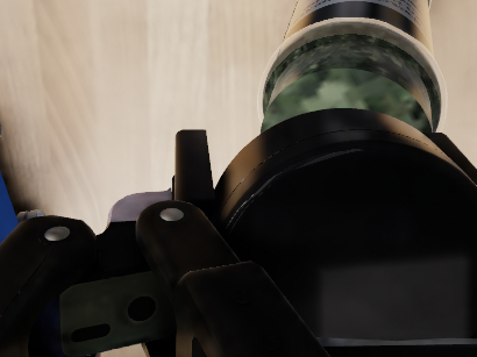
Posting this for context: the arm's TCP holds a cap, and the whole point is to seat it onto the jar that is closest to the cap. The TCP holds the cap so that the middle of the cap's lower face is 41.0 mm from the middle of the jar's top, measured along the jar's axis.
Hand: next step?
Tilt the cap's rear end 14° left and 12° to the far side, pivoting on its leading end. Shift the cap 4 mm to the far side. Then guide it straight on.
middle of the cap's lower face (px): x=334, y=231
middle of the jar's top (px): x=343, y=146
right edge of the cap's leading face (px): x=463, y=238
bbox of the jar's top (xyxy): [260, 67, 434, 216]
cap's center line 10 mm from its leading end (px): x=345, y=256
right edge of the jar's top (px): x=433, y=157
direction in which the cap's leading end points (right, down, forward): [0.01, -0.30, 0.95]
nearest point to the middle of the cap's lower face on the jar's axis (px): x=330, y=249
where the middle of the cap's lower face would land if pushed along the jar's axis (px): x=346, y=130
